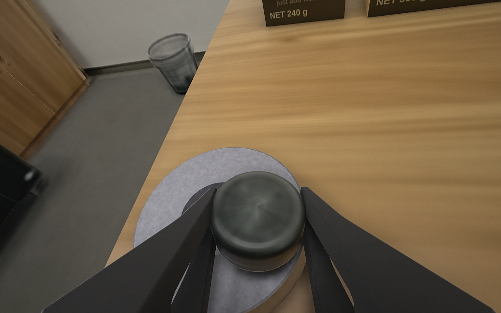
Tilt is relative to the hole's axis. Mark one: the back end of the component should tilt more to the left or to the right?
left

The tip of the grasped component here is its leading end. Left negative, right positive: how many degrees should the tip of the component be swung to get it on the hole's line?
10°

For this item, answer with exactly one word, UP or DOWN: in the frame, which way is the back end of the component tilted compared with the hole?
UP

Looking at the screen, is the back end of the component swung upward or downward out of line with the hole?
upward

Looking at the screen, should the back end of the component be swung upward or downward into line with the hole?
downward

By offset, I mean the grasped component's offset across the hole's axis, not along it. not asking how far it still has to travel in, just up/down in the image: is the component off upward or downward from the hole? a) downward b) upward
a

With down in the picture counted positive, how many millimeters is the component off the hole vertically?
12.2 mm

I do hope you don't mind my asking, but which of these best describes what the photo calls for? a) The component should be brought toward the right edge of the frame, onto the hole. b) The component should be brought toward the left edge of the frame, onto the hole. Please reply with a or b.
b

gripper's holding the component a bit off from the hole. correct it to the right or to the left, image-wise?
to the left

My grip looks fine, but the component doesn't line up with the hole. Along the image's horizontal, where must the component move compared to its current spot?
To the left of it.
